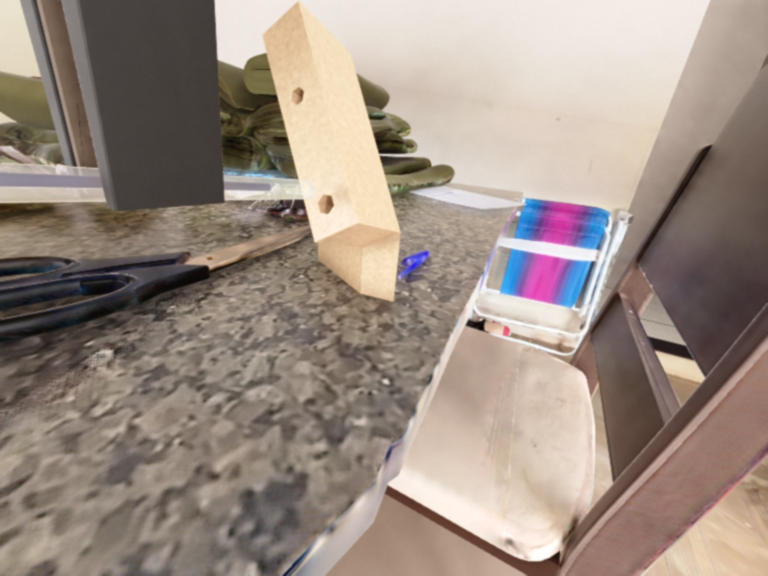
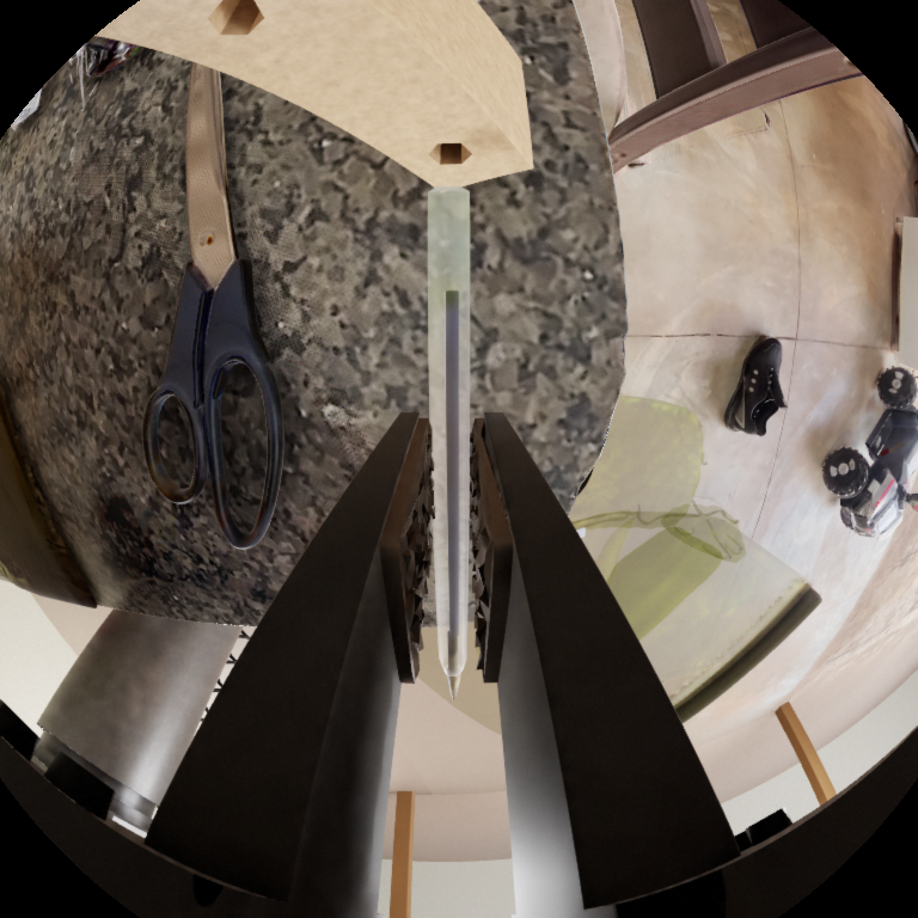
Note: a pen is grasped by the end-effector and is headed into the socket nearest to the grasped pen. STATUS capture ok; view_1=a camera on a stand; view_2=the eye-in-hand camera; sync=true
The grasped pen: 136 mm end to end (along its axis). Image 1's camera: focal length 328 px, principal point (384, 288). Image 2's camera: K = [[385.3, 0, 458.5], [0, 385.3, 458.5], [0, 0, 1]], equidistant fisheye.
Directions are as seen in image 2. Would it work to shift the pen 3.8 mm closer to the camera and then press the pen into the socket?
Not yet. That move goes the wrong way. Tilt the pen's rear end 11° closer to the camera, pivoting on its leading end. Move the pen 3.8 mm farther from the camera. Then slide it straight in.
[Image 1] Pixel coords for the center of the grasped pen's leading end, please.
(308, 189)
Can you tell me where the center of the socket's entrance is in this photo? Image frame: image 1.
(325, 204)
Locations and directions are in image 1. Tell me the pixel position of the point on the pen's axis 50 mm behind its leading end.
(184, 187)
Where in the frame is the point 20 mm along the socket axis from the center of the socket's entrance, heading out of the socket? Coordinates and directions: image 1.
(293, 195)
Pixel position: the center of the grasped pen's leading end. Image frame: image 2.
(448, 190)
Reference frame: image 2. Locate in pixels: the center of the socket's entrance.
(450, 154)
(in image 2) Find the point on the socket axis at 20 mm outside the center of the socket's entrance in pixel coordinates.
(449, 232)
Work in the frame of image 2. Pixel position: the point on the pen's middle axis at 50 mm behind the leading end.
(450, 438)
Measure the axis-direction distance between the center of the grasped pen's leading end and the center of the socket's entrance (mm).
12.4 mm
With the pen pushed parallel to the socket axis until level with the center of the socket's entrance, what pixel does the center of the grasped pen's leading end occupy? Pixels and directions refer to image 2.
(449, 144)
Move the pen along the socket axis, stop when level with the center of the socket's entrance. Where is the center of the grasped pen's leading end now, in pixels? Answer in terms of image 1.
(327, 195)
